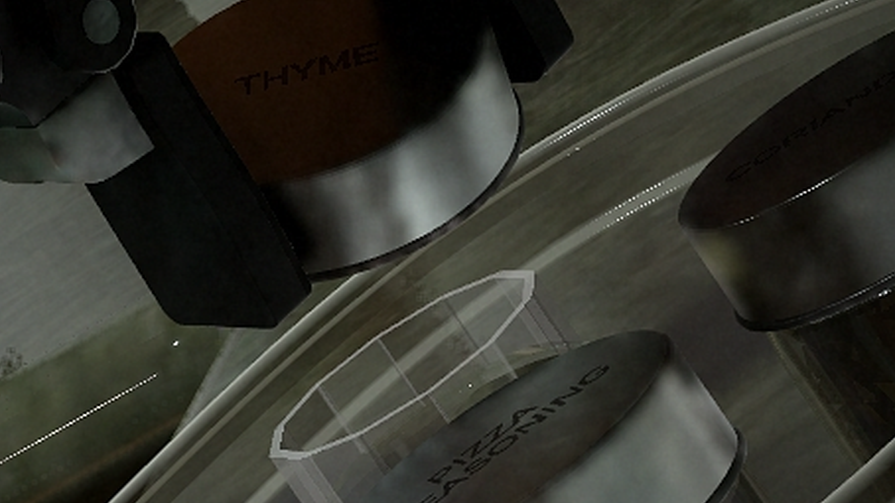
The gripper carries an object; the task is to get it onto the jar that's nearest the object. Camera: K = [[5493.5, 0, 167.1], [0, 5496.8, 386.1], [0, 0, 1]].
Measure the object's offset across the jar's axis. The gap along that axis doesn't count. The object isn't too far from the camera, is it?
Yes, it is.

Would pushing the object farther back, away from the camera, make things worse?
Yes

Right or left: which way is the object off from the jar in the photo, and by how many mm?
Right, 7.0 mm

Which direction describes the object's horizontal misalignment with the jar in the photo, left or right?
Right

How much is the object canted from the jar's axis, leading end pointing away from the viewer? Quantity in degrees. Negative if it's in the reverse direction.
21.7

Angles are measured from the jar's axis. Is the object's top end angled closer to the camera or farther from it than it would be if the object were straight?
It's angled closer to the camera.

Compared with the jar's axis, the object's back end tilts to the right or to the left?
Right

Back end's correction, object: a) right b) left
b

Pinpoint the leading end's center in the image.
(341, 169)

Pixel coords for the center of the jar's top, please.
(401, 363)

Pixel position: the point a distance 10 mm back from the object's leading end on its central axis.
(317, 101)

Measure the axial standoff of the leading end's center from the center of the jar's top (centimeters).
2.25

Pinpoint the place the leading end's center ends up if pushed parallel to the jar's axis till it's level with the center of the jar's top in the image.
(447, 324)
